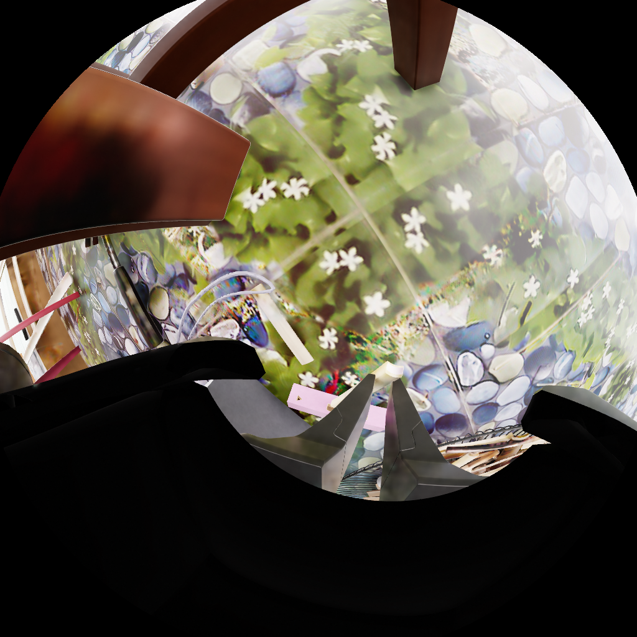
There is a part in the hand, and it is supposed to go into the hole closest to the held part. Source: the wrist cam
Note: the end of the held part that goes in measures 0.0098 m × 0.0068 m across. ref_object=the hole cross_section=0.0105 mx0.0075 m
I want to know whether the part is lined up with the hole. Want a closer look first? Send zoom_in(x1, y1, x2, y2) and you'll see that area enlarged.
zoom_in(290, 360, 390, 460)
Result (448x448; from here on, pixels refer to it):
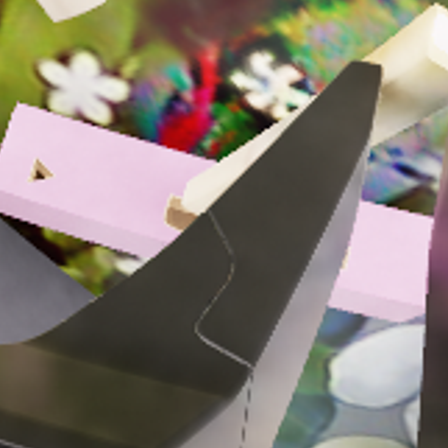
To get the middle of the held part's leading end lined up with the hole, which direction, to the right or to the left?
left
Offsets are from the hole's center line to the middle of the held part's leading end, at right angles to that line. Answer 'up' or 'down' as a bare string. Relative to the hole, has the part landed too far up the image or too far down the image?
up
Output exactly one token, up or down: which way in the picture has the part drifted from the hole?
up
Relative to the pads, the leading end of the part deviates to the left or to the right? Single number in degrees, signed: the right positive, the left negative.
-19
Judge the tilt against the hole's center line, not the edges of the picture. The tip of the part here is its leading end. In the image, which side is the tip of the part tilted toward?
Left
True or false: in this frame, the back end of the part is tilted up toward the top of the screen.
False
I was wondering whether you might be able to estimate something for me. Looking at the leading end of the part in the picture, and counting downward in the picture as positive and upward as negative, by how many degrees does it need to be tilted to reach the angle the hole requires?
+6°
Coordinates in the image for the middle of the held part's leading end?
[203, 201]
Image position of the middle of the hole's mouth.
[188, 216]
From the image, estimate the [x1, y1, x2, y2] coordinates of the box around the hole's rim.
[165, 197, 213, 233]
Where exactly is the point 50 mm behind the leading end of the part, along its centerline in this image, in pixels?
[260, 169]
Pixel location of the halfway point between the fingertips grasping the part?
[407, 102]
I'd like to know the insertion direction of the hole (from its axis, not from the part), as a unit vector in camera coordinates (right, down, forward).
[-0.06, 0.55, 0.83]
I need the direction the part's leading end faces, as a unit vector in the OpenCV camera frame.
[-0.14, 0.46, 0.88]
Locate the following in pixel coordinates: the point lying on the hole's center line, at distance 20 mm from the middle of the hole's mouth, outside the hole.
[199, 198]
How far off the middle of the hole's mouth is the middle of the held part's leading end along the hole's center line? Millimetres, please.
Hard to tell when looking along the axis: roughly 8 to 34 mm. A side view would settle it.
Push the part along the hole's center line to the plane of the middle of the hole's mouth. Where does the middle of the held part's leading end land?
[196, 212]
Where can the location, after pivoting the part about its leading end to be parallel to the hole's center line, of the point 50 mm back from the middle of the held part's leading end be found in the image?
[239, 141]
